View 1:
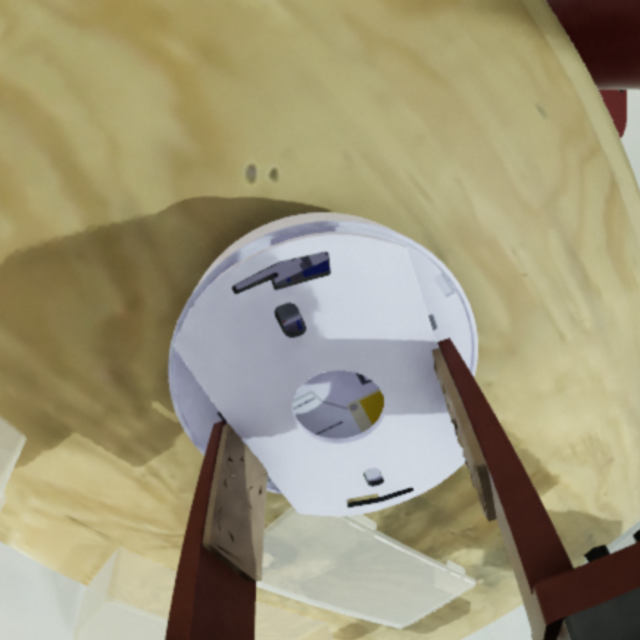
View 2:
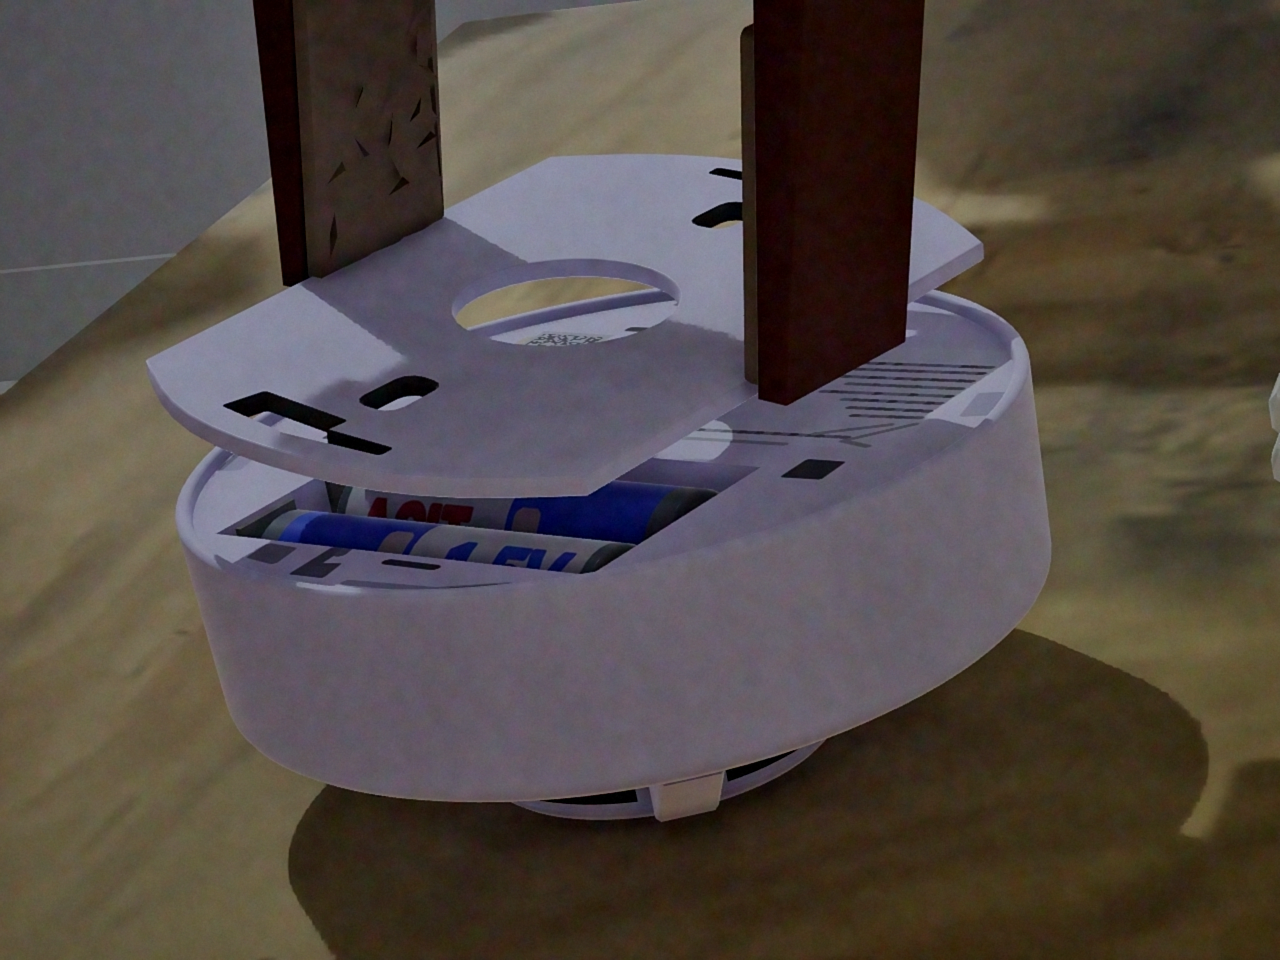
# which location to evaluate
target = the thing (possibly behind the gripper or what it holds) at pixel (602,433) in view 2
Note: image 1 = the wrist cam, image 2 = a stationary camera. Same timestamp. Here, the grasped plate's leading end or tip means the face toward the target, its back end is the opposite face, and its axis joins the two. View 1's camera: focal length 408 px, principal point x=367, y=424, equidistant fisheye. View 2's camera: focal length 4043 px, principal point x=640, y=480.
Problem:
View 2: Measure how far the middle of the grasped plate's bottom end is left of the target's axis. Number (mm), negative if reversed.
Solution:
1
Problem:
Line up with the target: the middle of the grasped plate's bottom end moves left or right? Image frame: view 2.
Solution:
right
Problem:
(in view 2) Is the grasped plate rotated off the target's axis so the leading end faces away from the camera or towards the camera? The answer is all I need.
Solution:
away
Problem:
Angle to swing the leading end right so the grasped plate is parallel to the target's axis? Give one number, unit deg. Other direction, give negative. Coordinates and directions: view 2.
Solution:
7
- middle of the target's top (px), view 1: x=329, y=382
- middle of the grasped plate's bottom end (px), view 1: x=337, y=405
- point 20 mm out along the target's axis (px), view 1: x=341, y=421
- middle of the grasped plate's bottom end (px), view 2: x=572, y=319
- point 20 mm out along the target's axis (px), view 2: x=568, y=266
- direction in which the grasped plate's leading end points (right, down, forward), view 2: [0.05, 0.91, 0.42]
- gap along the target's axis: 14 mm
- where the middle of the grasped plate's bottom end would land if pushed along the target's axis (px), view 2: x=595, y=436
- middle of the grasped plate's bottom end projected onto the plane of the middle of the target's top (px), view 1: x=329, y=380
